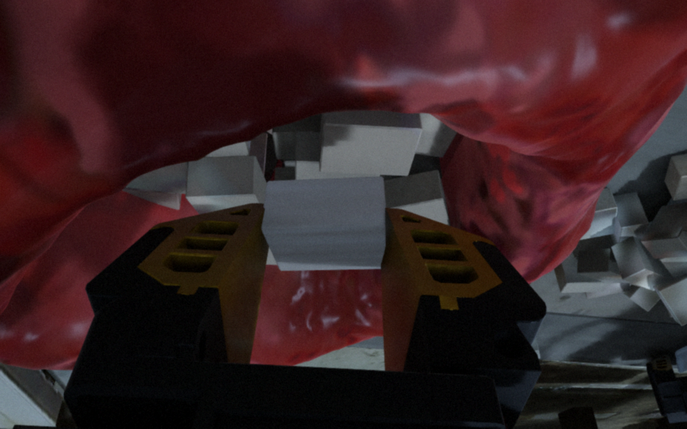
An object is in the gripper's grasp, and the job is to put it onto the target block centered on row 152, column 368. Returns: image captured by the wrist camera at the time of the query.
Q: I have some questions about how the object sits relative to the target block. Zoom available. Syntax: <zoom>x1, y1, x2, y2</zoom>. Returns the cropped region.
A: <zoom>150, 0, 510, 360</zoom>
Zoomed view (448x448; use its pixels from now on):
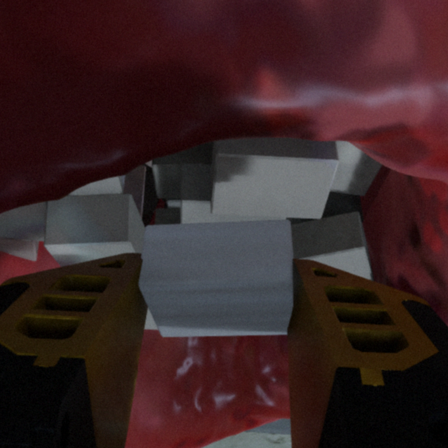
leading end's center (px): (224, 252)
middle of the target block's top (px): (272, 189)
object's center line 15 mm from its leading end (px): (221, 302)
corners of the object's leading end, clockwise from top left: (145, 223), (290, 217), (295, 278), (167, 282)
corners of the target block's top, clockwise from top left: (215, 154), (340, 161), (321, 220), (209, 215)
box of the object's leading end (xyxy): [145, 217, 295, 282]
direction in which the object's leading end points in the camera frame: [0.04, -0.84, 0.55]
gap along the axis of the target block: 32.0 mm
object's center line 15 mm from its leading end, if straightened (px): (224, 301)
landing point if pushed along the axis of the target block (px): (223, 161)
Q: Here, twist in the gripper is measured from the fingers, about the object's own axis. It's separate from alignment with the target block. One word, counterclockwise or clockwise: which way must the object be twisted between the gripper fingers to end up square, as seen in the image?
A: clockwise
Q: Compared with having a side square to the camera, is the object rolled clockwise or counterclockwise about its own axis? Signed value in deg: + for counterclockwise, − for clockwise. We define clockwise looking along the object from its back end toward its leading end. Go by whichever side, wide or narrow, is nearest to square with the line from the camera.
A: 10
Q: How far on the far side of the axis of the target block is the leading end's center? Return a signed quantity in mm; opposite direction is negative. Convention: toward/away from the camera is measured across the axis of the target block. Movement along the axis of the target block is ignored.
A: -12.8
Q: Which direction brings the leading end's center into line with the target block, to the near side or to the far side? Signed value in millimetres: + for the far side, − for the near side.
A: 12.8
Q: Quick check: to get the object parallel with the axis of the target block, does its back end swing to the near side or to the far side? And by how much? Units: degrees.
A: near side, 1 deg
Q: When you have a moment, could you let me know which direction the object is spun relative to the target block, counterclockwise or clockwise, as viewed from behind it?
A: Counterclockwise
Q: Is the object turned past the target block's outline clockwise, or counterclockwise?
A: counterclockwise
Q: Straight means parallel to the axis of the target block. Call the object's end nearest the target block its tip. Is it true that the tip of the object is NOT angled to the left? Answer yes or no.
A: yes
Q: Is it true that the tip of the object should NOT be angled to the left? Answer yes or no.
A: no
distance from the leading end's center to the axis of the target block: 18.9 mm
